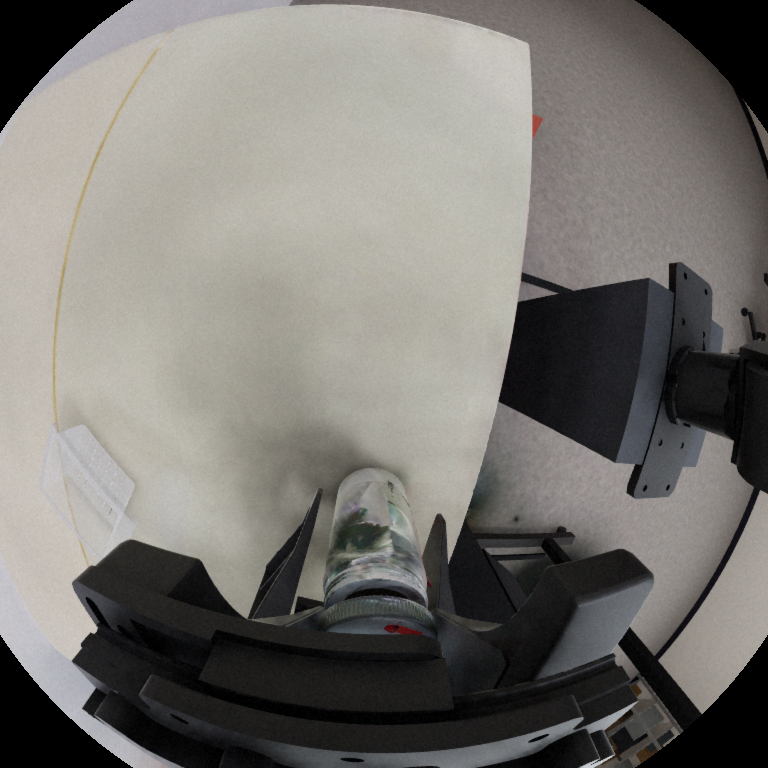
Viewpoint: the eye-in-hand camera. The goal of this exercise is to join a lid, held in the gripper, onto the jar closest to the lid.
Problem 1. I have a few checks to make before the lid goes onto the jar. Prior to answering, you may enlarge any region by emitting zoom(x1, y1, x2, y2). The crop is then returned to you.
zoom(270, 530, 470, 730)
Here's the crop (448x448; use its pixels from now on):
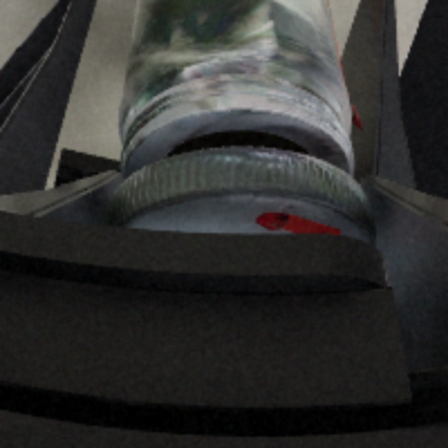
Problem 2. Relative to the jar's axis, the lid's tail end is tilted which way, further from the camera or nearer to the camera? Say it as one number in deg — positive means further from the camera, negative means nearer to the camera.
2
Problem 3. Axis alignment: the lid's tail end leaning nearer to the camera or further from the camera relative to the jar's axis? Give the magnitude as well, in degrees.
further, 2°
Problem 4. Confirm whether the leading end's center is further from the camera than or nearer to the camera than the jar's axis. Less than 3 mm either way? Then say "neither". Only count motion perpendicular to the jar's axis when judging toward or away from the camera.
further
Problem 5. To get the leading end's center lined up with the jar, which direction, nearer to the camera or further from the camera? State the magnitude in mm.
nearer, 9.5 mm
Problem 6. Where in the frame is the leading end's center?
[238, 223]
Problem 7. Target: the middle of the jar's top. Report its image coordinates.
[237, 185]
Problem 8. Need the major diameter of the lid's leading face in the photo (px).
263 px
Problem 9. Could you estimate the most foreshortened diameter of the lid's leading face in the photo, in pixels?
140 px
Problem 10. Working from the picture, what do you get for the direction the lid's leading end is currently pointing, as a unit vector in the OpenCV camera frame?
[-0.05, -0.18, 0.98]
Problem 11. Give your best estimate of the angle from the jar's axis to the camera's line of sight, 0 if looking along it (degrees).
50°
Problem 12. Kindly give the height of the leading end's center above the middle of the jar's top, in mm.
3.0 mm
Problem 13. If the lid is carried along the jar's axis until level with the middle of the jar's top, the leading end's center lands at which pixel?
[238, 213]
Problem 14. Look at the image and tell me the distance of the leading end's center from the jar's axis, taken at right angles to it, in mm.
9.5 mm
